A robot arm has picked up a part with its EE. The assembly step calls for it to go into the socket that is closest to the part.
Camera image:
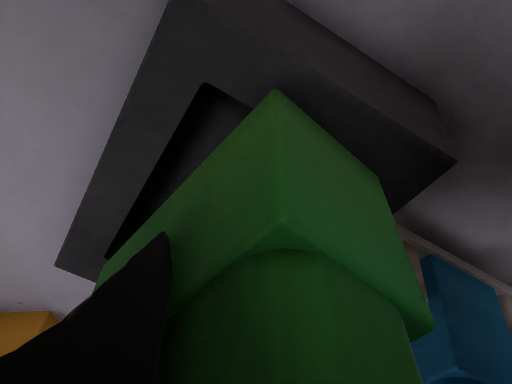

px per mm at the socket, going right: 4.1
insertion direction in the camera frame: [0.11, -0.67, 0.74]
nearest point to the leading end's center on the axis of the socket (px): [201, 236]
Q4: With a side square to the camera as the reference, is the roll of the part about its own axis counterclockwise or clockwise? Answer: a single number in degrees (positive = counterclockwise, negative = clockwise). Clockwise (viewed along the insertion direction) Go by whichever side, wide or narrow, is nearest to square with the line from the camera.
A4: -35
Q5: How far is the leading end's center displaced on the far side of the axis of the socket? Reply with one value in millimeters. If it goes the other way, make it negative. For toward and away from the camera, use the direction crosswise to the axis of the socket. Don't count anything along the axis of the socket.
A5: -5.9
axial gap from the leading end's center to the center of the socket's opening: 6.3 mm
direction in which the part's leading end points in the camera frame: [0.01, -0.58, 0.81]
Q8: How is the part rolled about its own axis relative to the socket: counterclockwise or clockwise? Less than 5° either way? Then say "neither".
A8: clockwise
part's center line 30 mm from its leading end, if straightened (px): [202, 351]
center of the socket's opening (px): [206, 217]
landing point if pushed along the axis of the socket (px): [233, 206]
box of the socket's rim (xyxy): [102, 80, 346, 301]
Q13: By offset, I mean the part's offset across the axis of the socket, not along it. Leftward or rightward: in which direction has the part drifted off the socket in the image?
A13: Rightward
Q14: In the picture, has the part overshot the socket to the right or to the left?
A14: It has overshot to the right.
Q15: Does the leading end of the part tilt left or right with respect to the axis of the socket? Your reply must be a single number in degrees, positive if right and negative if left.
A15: -4
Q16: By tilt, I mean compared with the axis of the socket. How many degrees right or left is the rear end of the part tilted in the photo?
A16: 4° right.
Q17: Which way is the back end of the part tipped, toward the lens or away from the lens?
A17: Toward the lens
